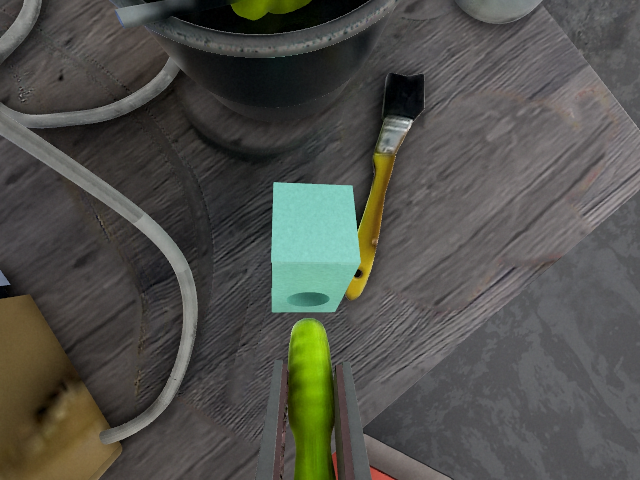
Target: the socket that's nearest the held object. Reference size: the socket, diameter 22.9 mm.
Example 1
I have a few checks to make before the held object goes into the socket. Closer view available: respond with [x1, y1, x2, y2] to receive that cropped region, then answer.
[120, 210, 390, 480]
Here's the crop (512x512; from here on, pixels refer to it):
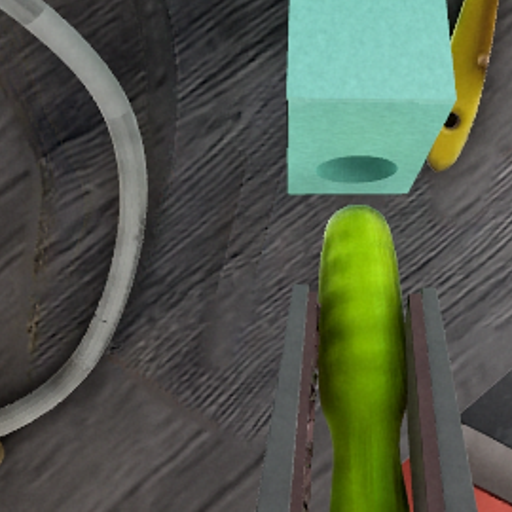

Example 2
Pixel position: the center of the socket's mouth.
(356, 170)

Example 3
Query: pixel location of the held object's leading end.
(356, 213)

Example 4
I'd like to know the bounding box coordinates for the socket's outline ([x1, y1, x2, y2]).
[315, 155, 397, 183]

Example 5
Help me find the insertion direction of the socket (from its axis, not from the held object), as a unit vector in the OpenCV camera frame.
[-0.04, -0.88, 0.48]

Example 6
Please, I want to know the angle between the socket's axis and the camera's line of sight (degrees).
71 degrees

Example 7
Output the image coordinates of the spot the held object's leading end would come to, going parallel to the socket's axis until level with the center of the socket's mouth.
(355, 173)

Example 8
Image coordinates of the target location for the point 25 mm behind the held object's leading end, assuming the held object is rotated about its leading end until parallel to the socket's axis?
(358, 309)

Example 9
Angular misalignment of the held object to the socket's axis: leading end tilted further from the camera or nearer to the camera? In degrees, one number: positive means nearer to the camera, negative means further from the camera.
-15

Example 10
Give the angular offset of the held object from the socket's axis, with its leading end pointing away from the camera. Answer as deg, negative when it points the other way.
15

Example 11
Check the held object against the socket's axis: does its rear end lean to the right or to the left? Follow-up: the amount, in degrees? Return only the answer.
right, 1 degree

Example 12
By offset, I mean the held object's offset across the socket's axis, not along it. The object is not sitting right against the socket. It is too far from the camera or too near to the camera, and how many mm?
Too far from the camera, by 3 mm.

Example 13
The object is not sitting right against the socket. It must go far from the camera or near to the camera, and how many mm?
Near to the camera, by 3 mm.

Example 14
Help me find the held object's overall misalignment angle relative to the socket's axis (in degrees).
15 degrees
